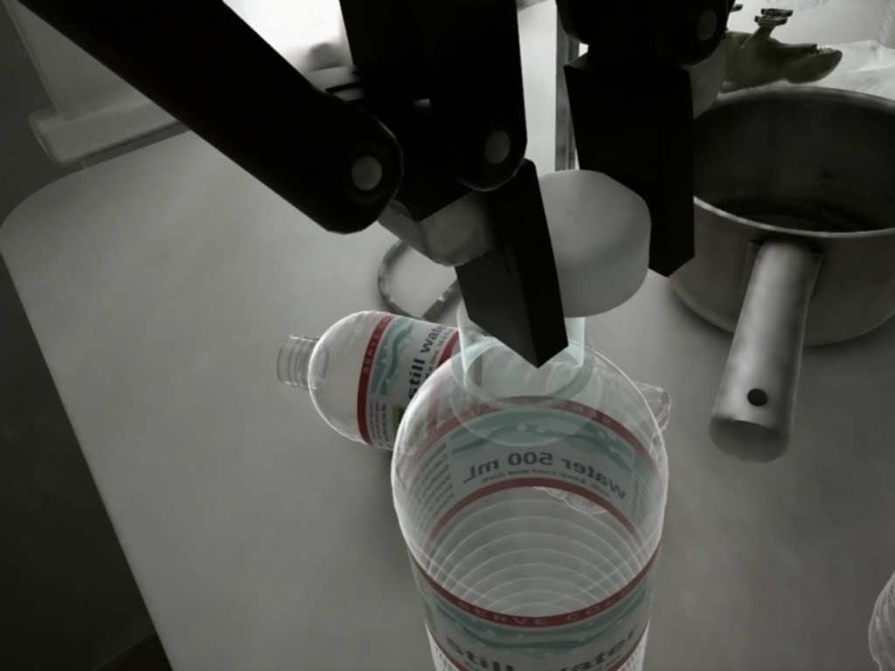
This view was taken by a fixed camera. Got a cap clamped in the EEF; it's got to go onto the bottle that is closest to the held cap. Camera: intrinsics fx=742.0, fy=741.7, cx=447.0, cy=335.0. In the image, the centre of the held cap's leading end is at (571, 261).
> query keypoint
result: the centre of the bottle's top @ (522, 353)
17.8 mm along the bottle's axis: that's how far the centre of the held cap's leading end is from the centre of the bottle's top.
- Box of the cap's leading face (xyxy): [497, 211, 648, 317]
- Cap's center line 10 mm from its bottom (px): (571, 221)
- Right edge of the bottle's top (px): (595, 352)
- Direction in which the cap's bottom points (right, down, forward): [0.13, 0.63, 0.76]
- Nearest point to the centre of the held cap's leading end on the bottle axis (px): (518, 282)
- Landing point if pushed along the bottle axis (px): (571, 332)

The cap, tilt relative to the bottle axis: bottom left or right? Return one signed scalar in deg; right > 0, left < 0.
+1

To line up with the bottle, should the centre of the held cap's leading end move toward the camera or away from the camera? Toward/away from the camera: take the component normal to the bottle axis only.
Toward

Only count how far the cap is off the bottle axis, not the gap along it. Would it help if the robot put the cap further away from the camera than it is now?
No

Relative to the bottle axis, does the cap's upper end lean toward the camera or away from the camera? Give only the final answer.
Toward

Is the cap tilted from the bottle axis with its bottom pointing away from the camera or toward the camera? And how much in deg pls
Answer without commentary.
Away, 8°
